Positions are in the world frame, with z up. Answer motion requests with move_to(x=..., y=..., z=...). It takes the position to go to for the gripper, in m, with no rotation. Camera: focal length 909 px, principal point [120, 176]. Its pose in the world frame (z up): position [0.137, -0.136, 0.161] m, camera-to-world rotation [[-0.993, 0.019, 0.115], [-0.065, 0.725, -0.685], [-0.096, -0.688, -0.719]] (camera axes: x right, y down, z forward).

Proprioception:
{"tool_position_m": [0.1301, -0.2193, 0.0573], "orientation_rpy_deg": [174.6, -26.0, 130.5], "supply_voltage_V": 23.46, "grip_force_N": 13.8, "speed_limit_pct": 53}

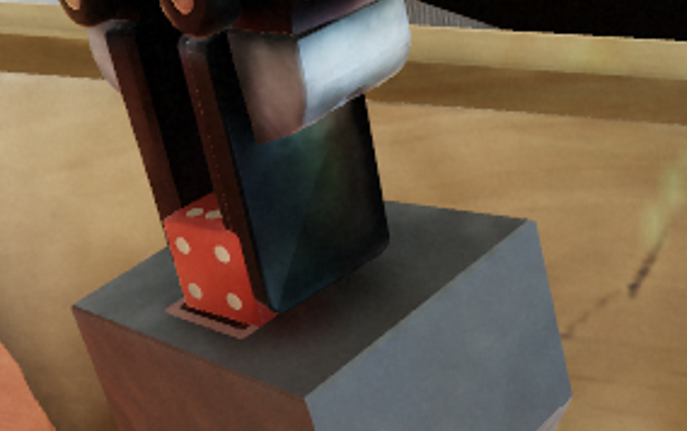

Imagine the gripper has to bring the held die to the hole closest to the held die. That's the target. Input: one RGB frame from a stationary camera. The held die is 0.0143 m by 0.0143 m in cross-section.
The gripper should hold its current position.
move_to(x=0.1301, y=-0.2193, z=0.0573)
